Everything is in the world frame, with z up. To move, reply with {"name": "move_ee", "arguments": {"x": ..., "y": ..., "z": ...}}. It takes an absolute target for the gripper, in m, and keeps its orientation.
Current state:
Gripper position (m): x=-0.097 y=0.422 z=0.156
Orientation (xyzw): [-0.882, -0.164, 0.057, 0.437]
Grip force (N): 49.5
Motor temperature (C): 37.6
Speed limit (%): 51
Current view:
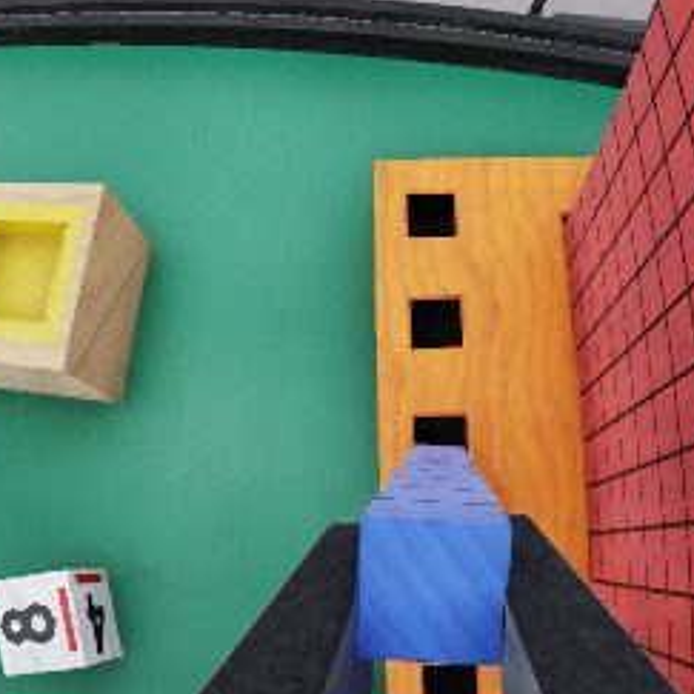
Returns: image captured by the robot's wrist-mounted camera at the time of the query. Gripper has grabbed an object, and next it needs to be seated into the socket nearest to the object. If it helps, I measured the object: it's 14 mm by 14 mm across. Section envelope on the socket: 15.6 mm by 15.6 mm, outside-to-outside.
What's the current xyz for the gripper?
x=-0.097 y=0.422 z=0.156
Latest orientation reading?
[-0.882, -0.164, 0.057, 0.437]
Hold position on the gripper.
{"name": "move_ee", "arguments": {"x": -0.097, "y": 0.422, "z": 0.156}}
